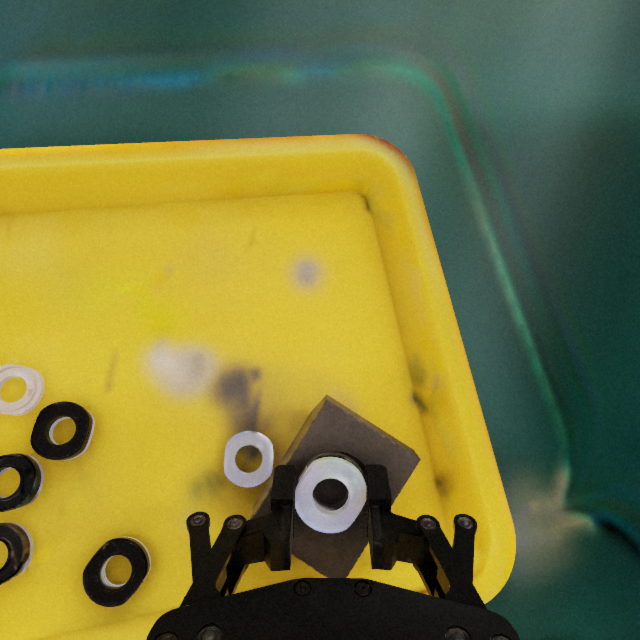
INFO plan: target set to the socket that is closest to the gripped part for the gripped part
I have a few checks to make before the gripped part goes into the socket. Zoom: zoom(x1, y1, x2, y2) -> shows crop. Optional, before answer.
zoom(230, 410, 420, 600)
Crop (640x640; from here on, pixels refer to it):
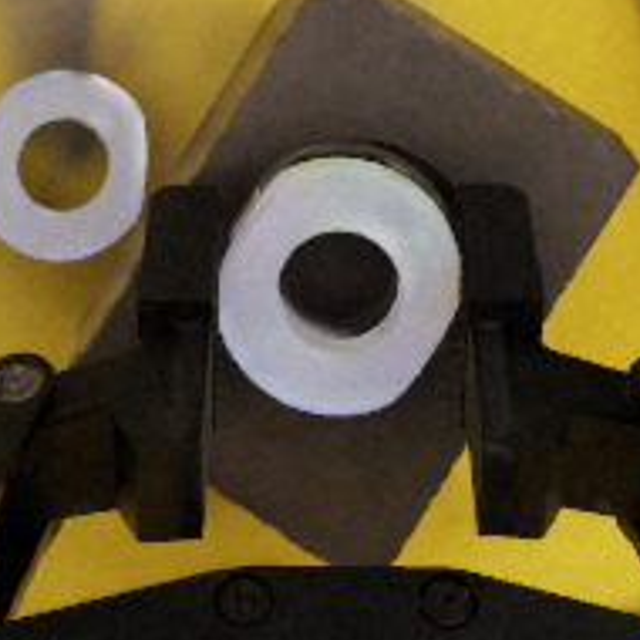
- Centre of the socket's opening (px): (355, 268)
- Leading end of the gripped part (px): (337, 258)
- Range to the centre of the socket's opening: 20.2 cm
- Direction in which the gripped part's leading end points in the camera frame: [0.00, -0.03, 1.00]
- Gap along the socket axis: 8.6 mm
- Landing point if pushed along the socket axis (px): (336, 234)
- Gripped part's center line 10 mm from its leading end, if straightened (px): (338, 288)
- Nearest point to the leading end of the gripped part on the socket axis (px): (356, 293)
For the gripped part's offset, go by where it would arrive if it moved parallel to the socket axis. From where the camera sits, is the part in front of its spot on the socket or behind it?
in front
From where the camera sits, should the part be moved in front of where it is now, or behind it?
behind
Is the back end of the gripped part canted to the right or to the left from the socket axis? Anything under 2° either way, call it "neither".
neither
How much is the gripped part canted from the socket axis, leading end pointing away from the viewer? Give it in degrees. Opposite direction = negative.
-3.1
